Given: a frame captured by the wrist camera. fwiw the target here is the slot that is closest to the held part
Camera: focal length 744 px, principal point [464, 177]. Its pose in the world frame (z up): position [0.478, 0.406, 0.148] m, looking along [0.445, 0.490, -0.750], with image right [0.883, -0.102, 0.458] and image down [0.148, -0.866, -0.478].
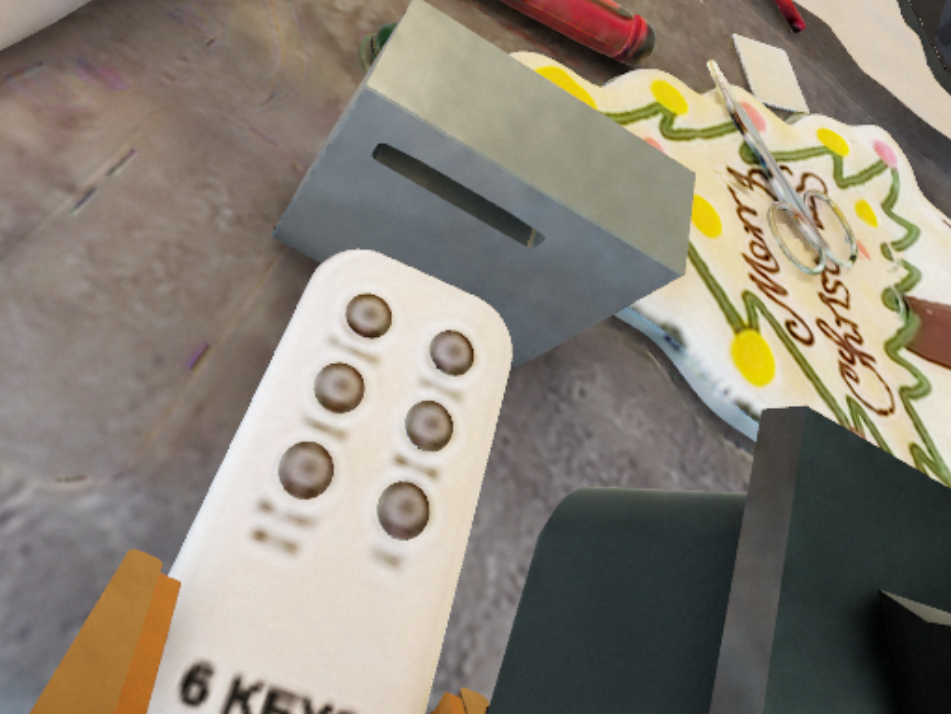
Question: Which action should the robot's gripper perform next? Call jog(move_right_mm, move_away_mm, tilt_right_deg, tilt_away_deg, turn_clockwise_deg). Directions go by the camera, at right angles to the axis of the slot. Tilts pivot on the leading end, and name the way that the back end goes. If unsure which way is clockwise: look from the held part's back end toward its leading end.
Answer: jog(0.5, 0.3, -1, 0, 7)

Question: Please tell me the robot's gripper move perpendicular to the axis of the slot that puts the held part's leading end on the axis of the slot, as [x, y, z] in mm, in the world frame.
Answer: [0.5, -0.2, -0.2]

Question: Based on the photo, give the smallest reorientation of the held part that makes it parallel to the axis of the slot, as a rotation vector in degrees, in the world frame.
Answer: [0, 0, -1]

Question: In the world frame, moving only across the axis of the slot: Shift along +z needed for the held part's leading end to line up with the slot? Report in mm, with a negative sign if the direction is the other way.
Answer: -0.2

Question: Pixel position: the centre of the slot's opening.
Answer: [460, 196]

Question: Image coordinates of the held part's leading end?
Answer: [427, 279]

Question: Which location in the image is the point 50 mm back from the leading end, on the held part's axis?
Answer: [320, 575]

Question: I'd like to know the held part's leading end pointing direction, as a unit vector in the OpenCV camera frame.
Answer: [0.26, -0.73, 0.63]

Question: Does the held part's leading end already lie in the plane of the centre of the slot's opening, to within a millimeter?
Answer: No

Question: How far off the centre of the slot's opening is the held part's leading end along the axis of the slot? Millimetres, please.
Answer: 20.5 mm

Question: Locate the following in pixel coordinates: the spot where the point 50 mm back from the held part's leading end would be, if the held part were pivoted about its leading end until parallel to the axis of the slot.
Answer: [316, 573]

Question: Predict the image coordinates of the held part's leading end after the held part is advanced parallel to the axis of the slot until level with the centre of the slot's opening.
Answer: [458, 194]
